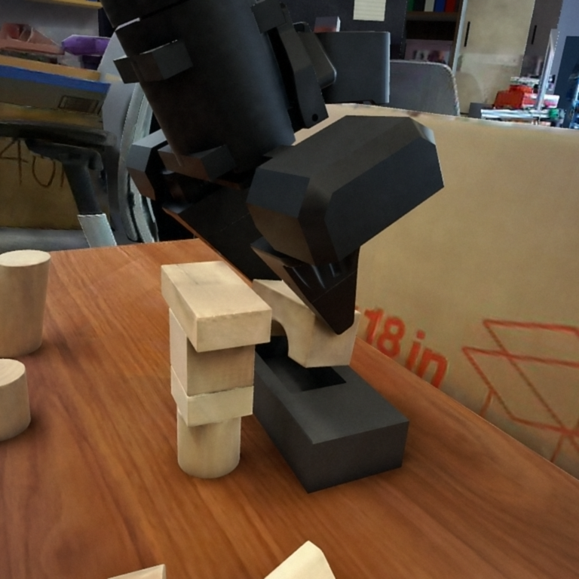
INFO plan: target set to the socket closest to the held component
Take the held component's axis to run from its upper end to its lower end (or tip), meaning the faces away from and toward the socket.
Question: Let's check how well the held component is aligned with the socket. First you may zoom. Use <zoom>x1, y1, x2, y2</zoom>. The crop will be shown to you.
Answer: <zoom>190, 240, 390, 440</zoom>
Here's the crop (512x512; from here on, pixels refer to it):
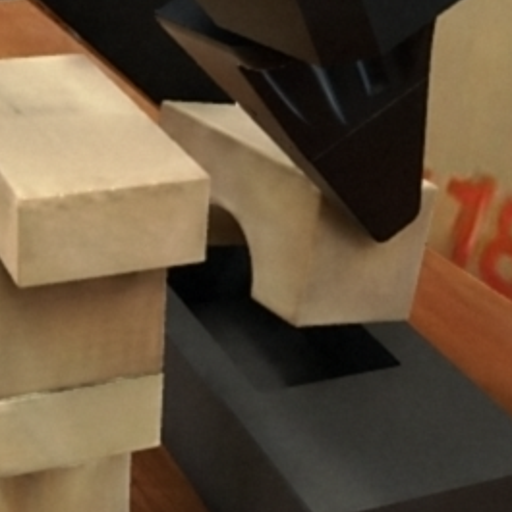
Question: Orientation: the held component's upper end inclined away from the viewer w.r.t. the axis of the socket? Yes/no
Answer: Yes
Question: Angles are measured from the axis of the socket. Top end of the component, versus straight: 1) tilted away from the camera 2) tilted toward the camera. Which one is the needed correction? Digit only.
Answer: 2
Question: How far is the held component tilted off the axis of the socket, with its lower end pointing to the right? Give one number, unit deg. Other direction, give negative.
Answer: -6.9
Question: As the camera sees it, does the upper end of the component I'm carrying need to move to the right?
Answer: No
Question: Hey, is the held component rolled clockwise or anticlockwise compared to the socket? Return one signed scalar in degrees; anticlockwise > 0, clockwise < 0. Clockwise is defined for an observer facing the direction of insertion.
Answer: 7.9
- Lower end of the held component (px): (266, 269)
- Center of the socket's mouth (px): (263, 304)
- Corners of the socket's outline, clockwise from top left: (140, 252), (266, 234), (403, 365), (258, 393)
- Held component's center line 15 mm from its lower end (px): (280, 203)
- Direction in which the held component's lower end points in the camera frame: [-0.19, 0.96, 0.20]
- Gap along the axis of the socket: 8.4 mm
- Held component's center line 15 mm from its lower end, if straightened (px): (271, 205)
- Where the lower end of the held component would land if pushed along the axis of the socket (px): (264, 304)
